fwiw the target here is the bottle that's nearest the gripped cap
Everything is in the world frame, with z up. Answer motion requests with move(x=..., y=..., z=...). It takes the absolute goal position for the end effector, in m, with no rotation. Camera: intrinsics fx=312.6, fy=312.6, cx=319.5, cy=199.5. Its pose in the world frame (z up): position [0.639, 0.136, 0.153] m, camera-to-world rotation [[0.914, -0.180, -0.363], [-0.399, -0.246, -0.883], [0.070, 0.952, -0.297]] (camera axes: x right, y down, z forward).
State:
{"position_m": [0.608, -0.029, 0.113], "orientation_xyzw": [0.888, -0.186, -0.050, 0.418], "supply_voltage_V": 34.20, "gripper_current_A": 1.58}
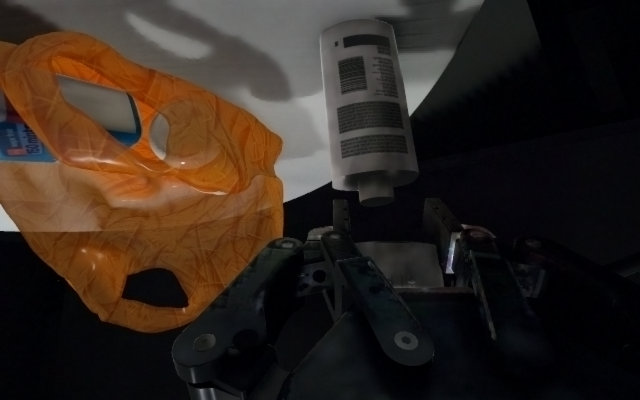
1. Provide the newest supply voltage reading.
34.20 V
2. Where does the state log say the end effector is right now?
[0.608, -0.029, 0.113]
